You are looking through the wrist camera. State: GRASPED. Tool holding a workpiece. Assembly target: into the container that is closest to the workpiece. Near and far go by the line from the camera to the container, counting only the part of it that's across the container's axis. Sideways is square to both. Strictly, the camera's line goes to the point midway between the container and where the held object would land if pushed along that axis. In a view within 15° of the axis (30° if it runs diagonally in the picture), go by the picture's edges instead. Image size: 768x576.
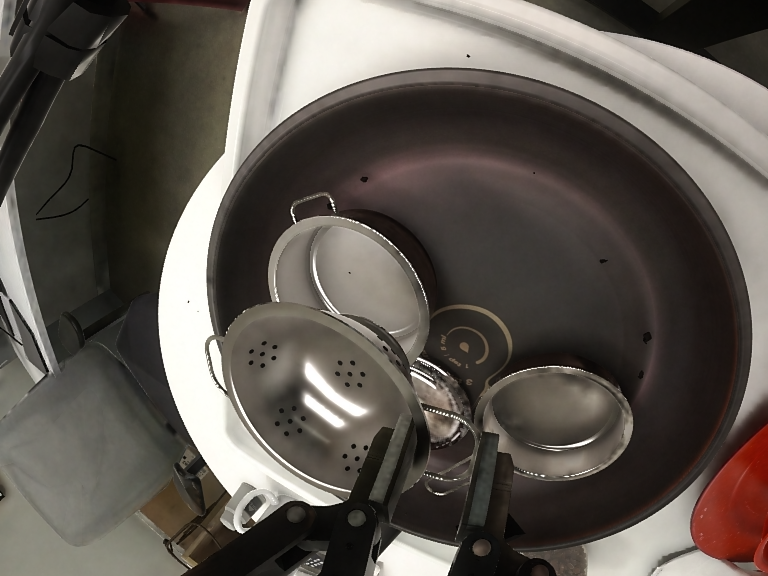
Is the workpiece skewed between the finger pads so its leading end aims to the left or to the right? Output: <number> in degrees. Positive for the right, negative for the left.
6

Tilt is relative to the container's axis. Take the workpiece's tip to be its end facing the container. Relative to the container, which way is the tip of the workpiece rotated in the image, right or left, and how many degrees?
Right, 3 degrees

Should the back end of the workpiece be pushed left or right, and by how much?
Right, 3°

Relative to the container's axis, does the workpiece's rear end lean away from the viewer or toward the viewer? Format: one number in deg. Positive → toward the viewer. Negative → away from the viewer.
5

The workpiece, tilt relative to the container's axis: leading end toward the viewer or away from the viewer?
away

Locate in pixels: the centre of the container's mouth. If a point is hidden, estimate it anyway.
x=340, y=305

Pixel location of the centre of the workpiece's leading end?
x=356, y=366

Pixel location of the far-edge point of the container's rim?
x=307, y=347

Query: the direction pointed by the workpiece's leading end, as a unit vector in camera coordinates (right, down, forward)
[0.40, -0.35, 0.85]

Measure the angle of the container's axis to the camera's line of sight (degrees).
43°

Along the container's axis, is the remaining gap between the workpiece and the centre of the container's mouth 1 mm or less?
no

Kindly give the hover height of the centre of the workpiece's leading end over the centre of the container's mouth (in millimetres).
28.6 mm

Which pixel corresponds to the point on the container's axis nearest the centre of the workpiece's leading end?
x=312, y=332

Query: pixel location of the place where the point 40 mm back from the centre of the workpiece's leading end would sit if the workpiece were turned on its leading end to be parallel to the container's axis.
x=313, y=422

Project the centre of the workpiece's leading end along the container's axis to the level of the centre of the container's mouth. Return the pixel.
x=380, y=335

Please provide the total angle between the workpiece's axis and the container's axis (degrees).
6°
